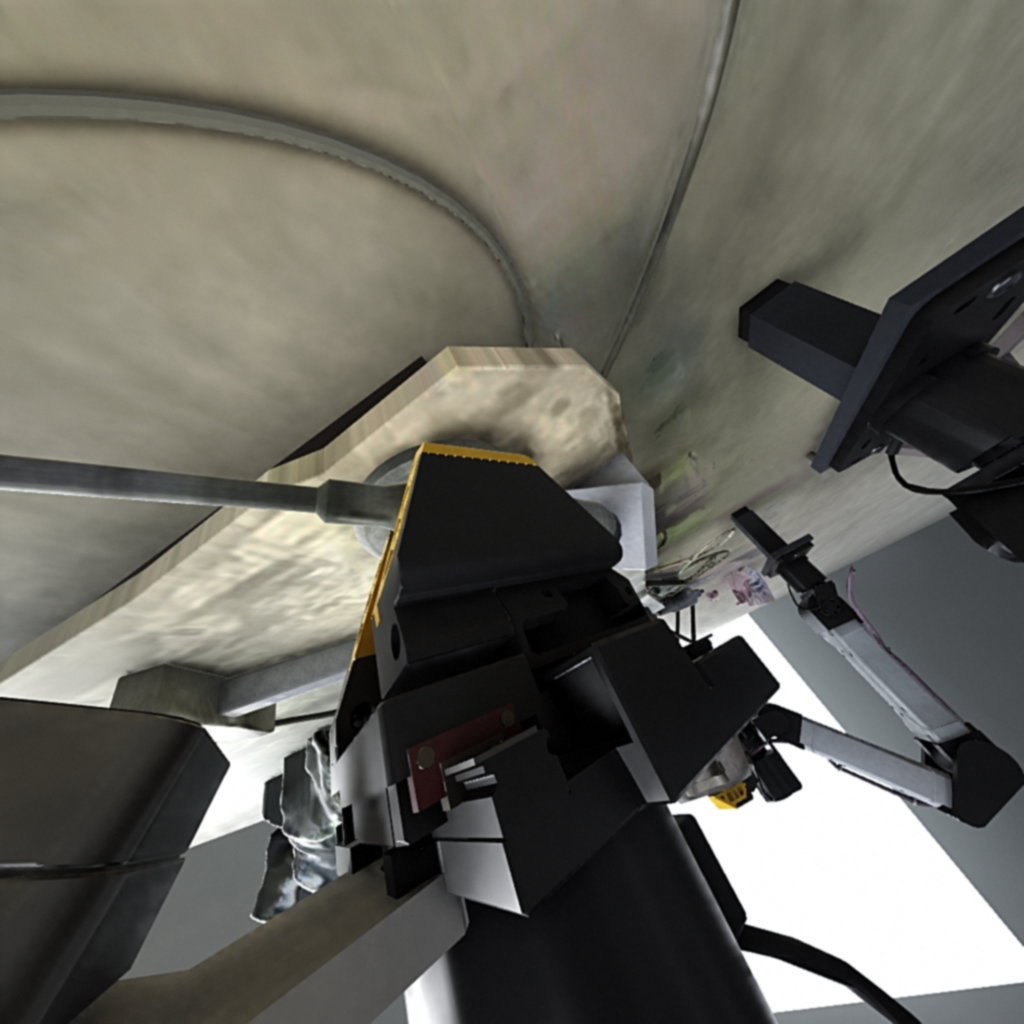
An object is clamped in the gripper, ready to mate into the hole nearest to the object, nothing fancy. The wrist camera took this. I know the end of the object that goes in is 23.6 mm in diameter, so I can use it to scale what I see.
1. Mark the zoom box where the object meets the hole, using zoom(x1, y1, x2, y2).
zoom(570, 470, 680, 580)
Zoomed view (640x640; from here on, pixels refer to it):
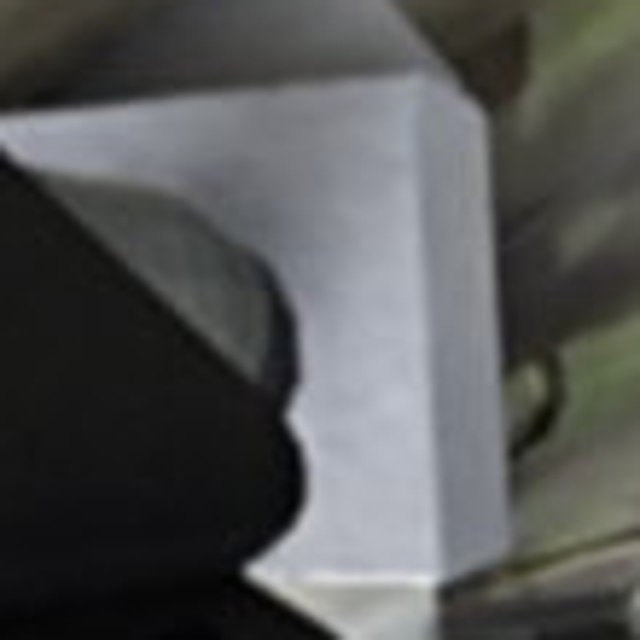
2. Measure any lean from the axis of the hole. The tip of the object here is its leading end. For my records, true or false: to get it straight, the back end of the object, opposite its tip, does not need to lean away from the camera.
True
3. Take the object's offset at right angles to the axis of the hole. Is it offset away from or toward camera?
Toward
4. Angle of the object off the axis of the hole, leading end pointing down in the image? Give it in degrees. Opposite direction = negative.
1
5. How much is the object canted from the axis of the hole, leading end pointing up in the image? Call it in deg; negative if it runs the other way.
-1
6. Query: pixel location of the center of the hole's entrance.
(158, 354)
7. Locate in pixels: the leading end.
(188, 323)
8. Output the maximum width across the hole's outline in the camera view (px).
282 px
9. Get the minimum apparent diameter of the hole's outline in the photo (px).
269 px
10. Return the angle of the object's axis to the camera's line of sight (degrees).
42 degrees
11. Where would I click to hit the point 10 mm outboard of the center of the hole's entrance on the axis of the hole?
(121, 353)
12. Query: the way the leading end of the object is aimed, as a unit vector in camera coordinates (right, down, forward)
[0.84, 0.08, 0.53]
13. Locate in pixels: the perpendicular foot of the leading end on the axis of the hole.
(133, 353)
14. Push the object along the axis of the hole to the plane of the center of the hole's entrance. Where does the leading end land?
(211, 325)
